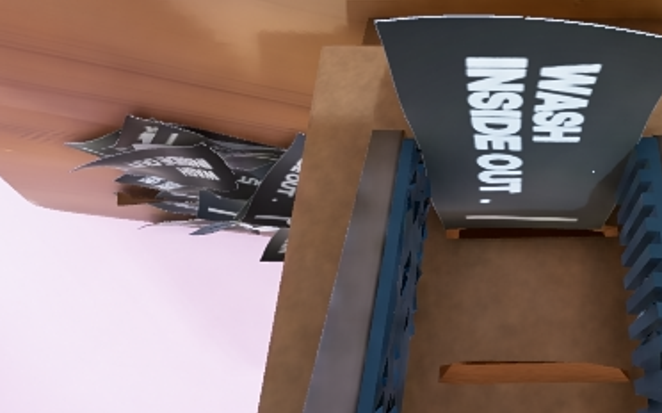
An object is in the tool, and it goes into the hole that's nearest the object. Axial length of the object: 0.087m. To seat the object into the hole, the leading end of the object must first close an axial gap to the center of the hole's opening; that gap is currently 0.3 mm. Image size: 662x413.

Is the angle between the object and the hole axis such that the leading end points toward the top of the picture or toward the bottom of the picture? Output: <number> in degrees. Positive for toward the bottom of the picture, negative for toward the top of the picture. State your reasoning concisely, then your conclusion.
Leading end at (522, 228)
50 mm back along its center line: (527, 147)
If it were straight, that would be at (519, 210)
The difference has a component of 63.5 px toward the top of the picture
At about 6.01 px/mm, that's 63.5 / 6.01 = 10.6 mm
Its rear end leans asin(10.6 / 50) = 12° that way, so its leading end points toward the bottom of the picture
Answer: 12
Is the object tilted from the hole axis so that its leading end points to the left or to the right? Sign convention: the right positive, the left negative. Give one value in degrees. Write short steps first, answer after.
Leading end at (522, 228)
50 mm back along its center line: (527, 147)
If it were straight, that would be at (519, 210)
The difference has a component of 7.7 px to the right
At about 5.77 px/mm, that's 7.7 / 5.77 = 1.3 mm
Its rear end leans asin(1.3 / 50) = 1° that way, so its leading end points to the left
Answer: -1
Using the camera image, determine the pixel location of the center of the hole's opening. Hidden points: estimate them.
(531, 228)
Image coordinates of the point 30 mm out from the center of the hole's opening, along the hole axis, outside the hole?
(532, 219)
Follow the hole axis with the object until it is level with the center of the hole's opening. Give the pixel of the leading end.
(522, 228)
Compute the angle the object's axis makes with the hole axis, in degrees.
12°
